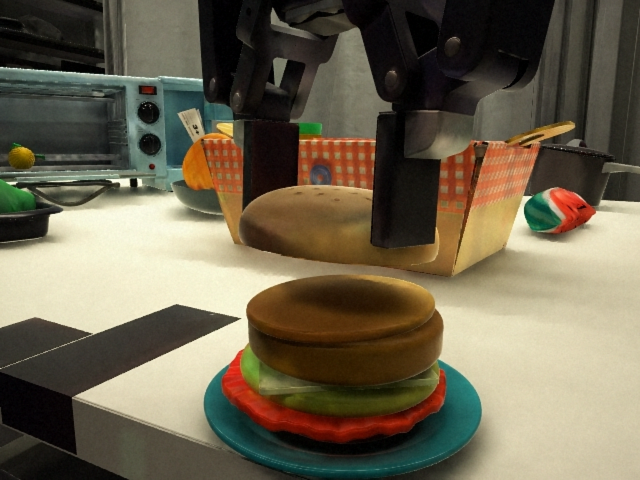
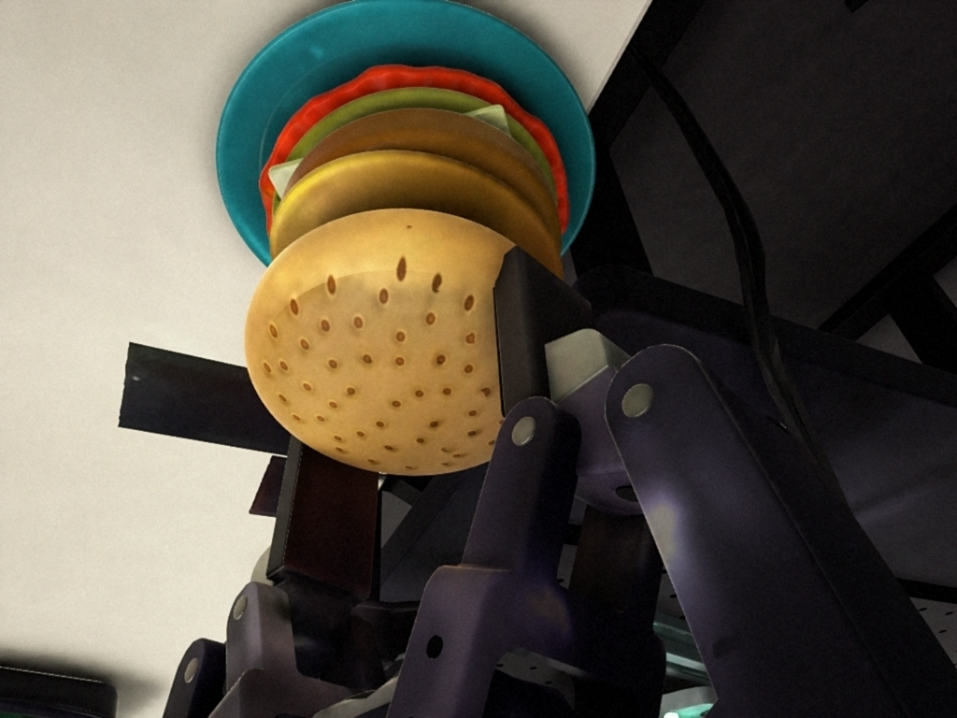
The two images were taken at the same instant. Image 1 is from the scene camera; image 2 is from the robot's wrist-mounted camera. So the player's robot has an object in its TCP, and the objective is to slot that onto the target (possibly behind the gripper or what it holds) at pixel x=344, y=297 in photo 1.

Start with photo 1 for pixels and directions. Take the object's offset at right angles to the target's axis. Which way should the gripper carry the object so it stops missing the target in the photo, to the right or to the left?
It should carry it to the right.

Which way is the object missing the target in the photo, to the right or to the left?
It's missing it to the left.

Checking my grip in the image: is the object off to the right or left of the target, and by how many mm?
Left, 2.9 mm

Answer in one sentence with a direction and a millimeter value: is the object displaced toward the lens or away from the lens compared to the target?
It is displaced 3.6 mm away from the lens.

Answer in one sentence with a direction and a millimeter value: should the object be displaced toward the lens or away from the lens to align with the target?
It should be displaced 3.6 mm toward the lens.

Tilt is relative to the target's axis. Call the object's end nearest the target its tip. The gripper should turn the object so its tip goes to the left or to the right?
So the tip goes to the right.

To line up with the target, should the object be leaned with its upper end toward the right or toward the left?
Its upper end should be leaned toward the left.

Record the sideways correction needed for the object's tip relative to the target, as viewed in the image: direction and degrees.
Right, 5°

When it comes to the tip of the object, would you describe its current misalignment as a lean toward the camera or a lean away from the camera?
Toward

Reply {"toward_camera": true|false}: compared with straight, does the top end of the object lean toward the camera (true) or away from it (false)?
{"toward_camera": false}

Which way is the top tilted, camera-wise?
Away from the camera.
